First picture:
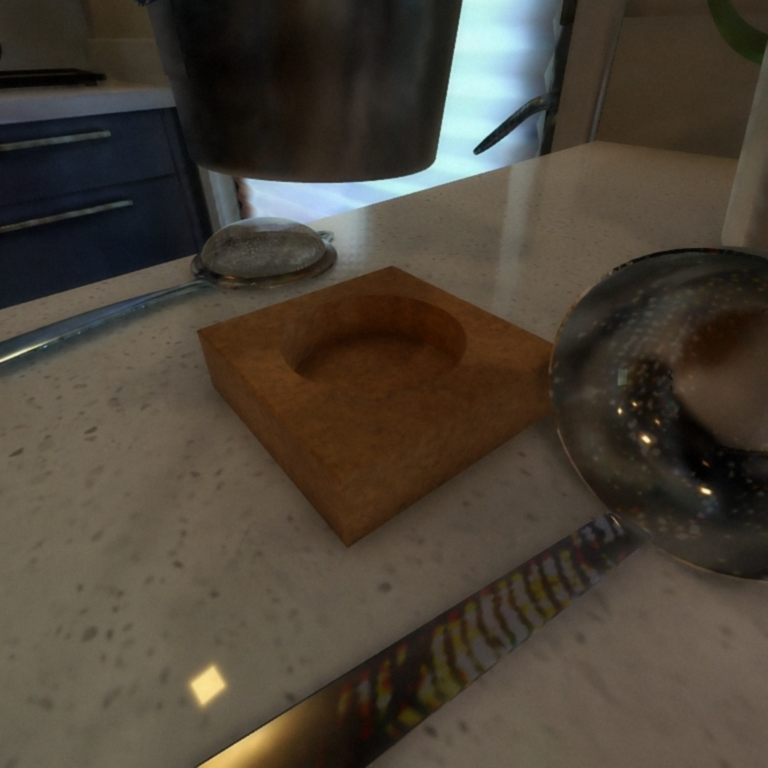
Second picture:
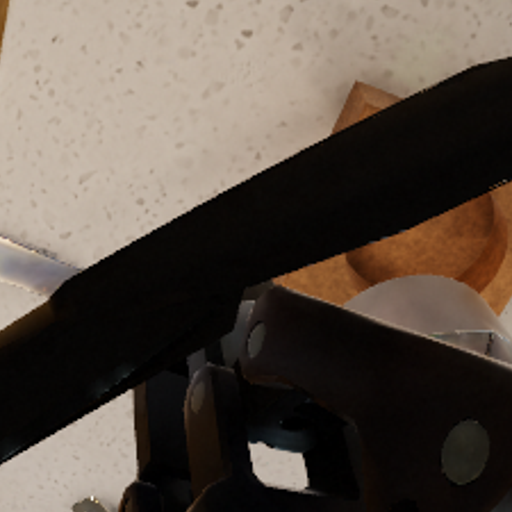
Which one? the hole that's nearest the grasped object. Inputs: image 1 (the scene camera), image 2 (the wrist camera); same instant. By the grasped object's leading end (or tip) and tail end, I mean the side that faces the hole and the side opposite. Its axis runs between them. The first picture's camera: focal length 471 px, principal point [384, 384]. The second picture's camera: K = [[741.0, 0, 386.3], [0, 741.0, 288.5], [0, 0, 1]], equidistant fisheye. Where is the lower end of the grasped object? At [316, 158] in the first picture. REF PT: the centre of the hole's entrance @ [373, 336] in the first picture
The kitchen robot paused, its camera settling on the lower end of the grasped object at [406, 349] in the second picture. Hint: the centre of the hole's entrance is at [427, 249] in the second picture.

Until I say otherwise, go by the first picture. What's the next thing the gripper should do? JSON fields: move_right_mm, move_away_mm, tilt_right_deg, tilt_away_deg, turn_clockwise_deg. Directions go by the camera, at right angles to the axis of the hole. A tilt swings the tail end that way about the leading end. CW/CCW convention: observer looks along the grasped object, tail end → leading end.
{"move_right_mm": 11.7, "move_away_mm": 14.4, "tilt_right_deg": -3, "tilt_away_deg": -2, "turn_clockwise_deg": 0}
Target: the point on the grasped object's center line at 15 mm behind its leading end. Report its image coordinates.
[312, 74]
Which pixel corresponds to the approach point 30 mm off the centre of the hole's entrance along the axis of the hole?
[370, 241]
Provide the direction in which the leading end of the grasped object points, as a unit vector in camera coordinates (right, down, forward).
[-0.03, 0.82, 0.57]
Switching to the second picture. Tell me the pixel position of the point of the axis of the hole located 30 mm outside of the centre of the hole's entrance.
[449, 300]
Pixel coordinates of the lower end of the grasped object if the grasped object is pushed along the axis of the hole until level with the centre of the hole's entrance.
[373, 248]
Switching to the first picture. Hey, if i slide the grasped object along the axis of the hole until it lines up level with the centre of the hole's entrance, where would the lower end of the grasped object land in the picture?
[335, 364]
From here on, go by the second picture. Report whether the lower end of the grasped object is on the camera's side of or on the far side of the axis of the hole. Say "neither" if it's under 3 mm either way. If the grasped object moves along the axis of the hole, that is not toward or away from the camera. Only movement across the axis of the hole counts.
Camera's side
